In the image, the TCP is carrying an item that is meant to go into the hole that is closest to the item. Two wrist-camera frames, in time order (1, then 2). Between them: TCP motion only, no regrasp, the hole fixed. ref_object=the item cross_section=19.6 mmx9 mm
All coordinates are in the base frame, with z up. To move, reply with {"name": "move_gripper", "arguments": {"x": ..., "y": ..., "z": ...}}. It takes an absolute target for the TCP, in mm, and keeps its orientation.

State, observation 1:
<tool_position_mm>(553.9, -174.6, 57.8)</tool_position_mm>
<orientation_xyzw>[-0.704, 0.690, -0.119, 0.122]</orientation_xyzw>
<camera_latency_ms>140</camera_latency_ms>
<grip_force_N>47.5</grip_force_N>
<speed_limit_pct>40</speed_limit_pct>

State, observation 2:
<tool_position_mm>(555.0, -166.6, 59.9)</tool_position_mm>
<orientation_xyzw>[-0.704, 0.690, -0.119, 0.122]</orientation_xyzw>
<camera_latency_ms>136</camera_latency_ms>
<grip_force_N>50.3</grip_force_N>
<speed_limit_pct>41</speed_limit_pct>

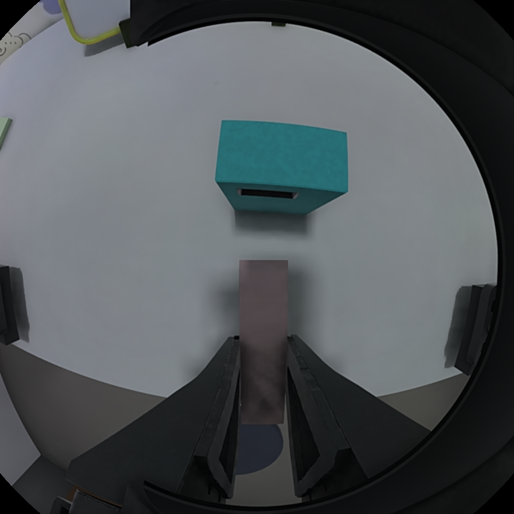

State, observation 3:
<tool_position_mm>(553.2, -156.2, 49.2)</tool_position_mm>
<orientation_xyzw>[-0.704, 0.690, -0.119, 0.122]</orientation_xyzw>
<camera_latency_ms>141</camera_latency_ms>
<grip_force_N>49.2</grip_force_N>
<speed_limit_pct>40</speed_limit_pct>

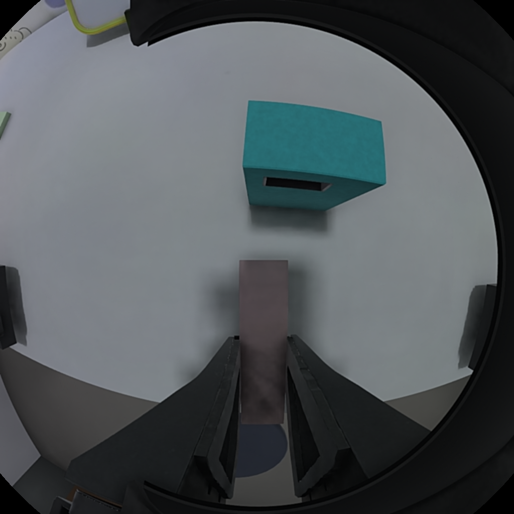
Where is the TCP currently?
(553.2, -156.2, 49.2)
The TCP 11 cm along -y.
{"name": "move_gripper", "arguments": {"x": 553.2, "y": -266.2, "z": 49.2}}
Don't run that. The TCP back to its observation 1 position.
{"name": "move_gripper", "arguments": {"x": 553.9, "y": -174.6, "z": 57.8}}
